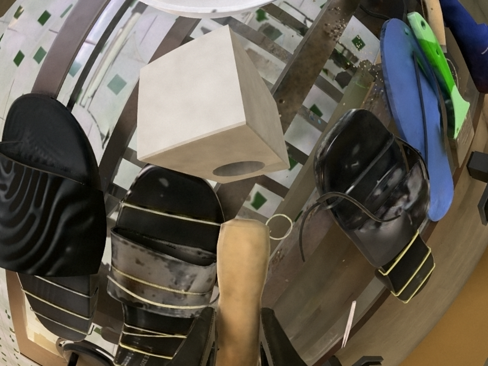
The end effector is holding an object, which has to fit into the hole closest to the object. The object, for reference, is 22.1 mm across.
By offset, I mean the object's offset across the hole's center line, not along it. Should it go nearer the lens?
No
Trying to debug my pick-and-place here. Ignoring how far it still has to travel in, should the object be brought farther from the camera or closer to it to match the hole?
Farther
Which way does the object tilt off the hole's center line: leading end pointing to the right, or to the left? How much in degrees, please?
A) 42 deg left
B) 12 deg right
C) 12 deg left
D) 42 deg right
B
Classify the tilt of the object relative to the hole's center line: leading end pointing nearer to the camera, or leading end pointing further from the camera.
Nearer
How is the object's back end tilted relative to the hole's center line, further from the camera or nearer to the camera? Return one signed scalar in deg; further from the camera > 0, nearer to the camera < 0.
5
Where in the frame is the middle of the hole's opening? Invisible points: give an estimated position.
(238, 169)
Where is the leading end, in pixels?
(245, 219)
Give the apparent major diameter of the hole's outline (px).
54
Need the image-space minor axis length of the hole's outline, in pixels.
13
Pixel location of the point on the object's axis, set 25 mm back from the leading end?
(241, 276)
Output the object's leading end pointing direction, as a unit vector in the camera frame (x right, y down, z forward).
[0.06, -0.99, 0.10]
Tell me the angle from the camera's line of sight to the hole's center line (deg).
76
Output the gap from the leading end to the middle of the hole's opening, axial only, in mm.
22.6
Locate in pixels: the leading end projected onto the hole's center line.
(246, 219)
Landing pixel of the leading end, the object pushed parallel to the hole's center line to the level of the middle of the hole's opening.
(237, 167)
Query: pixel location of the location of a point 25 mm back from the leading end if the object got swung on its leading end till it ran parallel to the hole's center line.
(254, 277)
